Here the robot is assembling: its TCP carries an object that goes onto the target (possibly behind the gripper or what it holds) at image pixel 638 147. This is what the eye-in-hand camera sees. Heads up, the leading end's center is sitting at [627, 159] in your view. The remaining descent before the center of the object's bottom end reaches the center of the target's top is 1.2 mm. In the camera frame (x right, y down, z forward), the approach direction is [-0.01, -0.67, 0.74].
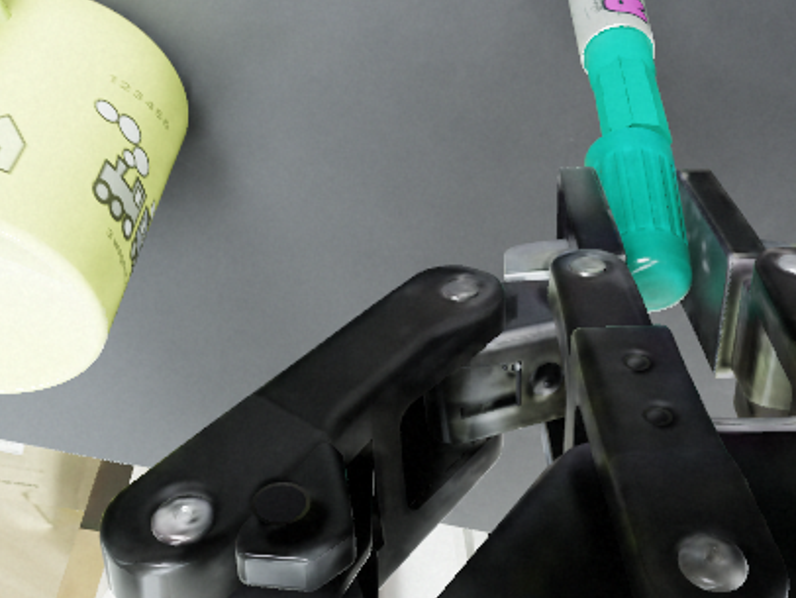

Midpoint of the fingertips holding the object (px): [627, 219]
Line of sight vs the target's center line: 42°
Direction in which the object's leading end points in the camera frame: [0.01, -0.69, 0.73]
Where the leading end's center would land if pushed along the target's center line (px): [626, 156]
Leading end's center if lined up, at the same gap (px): [639, 151]
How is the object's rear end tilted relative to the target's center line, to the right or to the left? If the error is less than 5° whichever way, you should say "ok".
ok
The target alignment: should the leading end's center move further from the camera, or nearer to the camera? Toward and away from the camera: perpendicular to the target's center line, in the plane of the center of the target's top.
Nearer
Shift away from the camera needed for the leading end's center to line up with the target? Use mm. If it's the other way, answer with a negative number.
-1.5
